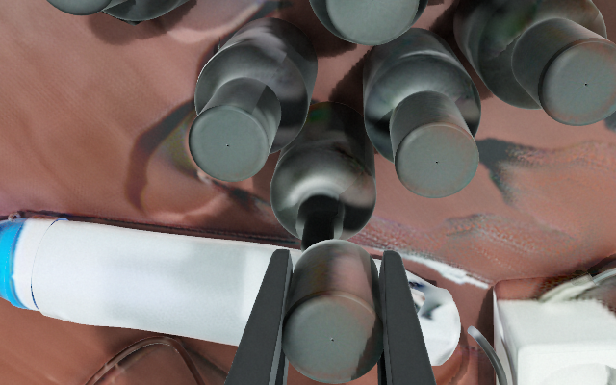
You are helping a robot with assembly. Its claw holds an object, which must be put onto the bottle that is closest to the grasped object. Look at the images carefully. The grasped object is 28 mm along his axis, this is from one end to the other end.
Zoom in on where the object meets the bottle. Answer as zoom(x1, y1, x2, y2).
zoom(230, 160, 450, 380)
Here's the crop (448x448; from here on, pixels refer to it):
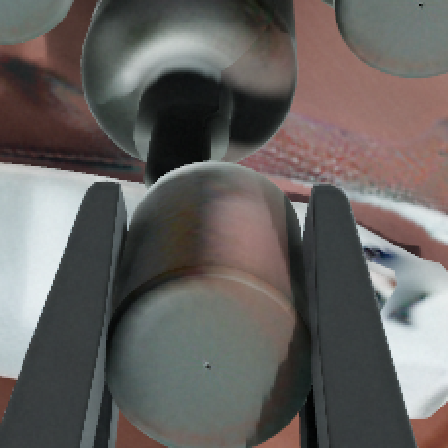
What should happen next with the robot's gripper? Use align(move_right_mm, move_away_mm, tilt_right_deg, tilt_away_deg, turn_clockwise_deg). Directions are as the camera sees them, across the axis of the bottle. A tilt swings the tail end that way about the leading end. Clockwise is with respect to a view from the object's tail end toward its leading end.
align(-5.6, 5.0, 0, 9, 0)
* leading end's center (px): (215, 240)
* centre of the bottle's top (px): (176, 179)
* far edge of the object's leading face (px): (207, 317)
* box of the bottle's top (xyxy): [143, 150, 208, 206]
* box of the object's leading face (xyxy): [128, 159, 302, 318]
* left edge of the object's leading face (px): (128, 231)
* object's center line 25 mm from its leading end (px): (208, 348)
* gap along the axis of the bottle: 2.13 cm
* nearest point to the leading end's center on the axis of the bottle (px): (165, 270)
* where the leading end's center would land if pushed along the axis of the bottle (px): (220, 151)
